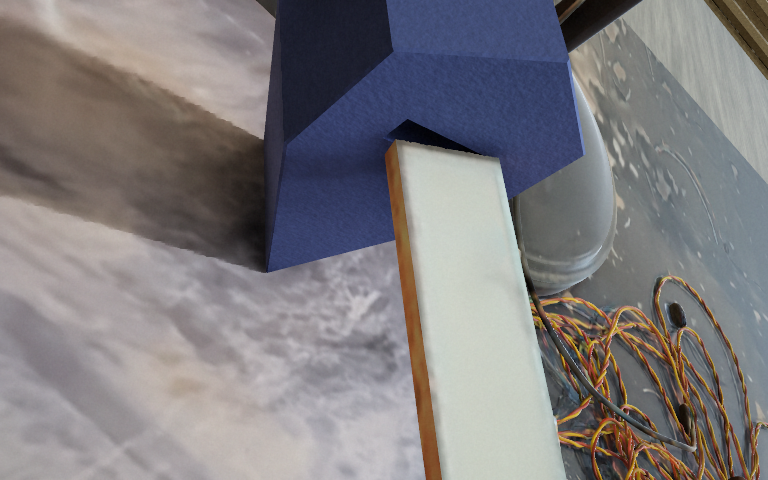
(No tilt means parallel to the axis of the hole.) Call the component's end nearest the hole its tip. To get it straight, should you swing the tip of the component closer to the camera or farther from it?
farther
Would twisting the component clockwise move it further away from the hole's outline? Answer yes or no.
No
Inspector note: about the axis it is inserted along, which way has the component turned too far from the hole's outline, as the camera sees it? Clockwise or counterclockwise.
counterclockwise
